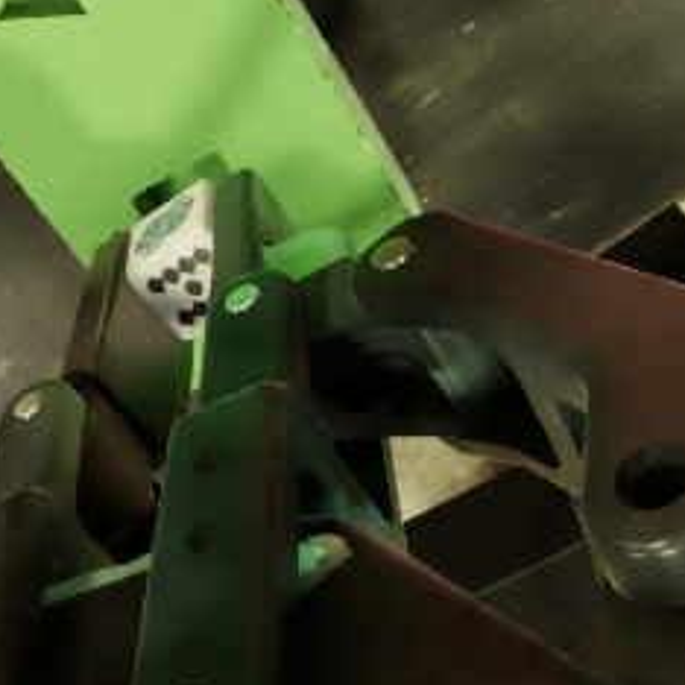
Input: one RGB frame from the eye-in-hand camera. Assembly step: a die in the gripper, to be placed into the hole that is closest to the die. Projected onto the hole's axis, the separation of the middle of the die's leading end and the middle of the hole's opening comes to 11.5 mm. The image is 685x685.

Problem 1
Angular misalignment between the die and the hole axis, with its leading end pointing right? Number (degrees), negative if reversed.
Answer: 0
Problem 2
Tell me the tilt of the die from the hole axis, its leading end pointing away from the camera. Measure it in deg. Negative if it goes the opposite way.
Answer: -1
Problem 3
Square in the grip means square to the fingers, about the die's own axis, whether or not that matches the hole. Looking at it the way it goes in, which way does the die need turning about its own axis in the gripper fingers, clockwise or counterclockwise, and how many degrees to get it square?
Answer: 6° clockwise
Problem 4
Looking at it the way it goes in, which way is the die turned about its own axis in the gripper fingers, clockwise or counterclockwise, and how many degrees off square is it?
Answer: 6° counterclockwise
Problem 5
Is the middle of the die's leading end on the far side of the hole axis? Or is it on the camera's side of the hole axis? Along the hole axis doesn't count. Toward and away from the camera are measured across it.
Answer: Camera's side
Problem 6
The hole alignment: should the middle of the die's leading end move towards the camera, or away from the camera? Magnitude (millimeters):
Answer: 2.7 mm away
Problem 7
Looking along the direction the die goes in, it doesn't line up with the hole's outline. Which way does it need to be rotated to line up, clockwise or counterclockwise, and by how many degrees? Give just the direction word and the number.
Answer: clockwise 5
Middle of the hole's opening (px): [199, 214]
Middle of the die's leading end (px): [197, 233]
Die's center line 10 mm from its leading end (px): [195, 265]
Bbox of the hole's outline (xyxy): [127, 149, 270, 274]
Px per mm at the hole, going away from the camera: 4.9
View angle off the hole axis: 29°
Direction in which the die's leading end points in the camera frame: [0.05, -0.54, 0.84]
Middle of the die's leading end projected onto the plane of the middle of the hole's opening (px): [198, 201]
